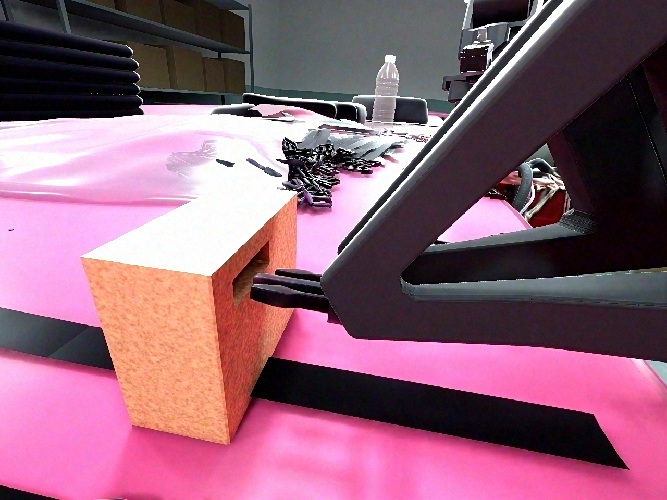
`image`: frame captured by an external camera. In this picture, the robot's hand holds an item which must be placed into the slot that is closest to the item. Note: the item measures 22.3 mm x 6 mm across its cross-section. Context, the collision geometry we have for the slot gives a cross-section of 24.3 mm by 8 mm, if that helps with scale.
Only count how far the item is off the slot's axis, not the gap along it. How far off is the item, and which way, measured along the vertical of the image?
2.3 mm toward the bottom
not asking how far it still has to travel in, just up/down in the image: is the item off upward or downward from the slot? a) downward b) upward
a
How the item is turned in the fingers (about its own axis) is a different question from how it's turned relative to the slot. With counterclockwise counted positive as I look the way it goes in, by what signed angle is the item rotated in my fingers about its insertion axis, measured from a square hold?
-6°
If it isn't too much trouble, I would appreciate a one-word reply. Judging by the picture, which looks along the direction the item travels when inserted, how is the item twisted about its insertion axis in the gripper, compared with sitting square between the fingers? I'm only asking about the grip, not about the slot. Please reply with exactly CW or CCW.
CW
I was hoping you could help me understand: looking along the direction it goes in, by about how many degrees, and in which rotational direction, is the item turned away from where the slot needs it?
15° clockwise
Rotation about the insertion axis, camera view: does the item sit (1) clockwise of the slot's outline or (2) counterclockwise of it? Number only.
1
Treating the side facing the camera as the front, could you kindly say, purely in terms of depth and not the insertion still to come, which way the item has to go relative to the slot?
Toward the back
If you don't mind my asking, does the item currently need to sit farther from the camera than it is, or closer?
farther
